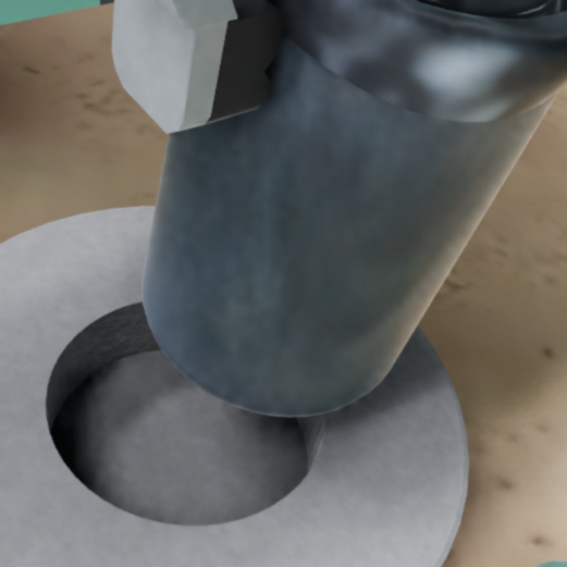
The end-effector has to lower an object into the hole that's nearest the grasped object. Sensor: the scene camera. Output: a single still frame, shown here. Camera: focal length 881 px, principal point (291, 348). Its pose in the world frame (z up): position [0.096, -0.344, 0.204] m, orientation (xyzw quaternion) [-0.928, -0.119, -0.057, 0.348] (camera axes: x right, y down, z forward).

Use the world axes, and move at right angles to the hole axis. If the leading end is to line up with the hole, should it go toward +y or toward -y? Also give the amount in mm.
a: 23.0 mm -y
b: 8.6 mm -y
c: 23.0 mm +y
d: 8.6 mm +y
a

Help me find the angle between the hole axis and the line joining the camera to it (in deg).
37

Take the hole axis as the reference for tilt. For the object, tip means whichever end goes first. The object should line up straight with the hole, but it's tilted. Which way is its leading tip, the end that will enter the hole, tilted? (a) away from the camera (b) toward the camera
a

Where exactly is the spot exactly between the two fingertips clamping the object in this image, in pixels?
(370, 53)

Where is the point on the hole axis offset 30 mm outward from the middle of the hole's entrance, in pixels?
(205, 309)

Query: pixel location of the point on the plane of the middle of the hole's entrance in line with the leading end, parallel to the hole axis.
(264, 339)

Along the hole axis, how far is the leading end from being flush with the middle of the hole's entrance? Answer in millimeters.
10.2 mm

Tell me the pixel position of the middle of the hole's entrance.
(189, 400)

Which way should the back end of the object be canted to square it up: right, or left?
It should be canted left.

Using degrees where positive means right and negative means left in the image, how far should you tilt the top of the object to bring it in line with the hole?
-4°

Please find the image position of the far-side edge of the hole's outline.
(214, 301)

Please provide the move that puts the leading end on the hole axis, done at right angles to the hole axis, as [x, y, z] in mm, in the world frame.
[-12.0, -23.0, 0.0]

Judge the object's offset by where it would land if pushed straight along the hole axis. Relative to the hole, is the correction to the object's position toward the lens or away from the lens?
Toward the lens

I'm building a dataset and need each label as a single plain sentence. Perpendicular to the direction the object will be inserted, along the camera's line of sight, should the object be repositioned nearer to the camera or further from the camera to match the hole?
It should be repositioned nearer to the camera.

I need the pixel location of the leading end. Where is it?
(271, 310)

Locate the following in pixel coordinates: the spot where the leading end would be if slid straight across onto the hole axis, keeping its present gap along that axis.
(194, 372)

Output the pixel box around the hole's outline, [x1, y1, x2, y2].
[46, 298, 325, 525]

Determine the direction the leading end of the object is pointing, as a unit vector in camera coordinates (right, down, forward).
[-0.25, 0.58, 0.78]

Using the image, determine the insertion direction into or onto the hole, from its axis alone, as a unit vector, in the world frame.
[0.00, 0.00, -1.00]
